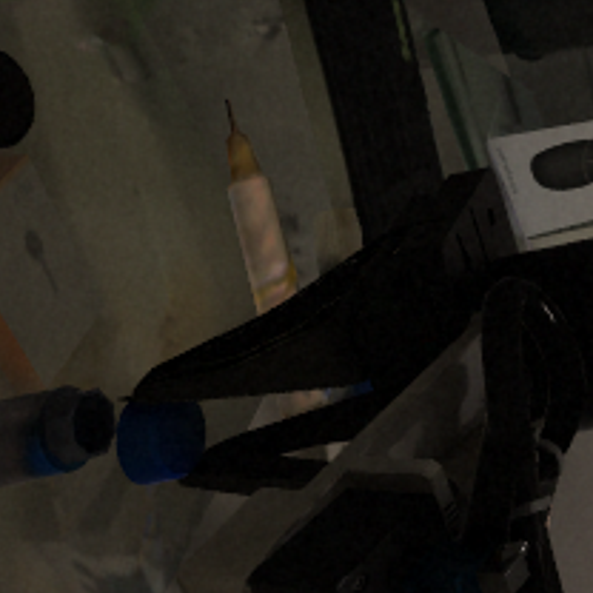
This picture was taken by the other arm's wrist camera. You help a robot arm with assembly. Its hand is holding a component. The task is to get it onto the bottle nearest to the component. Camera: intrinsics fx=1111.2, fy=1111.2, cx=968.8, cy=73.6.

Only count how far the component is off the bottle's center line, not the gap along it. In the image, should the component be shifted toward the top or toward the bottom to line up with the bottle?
Toward the top

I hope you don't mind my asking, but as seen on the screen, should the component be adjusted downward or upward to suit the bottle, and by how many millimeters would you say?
Upward, 7.8 mm

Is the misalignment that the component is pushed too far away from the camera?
No
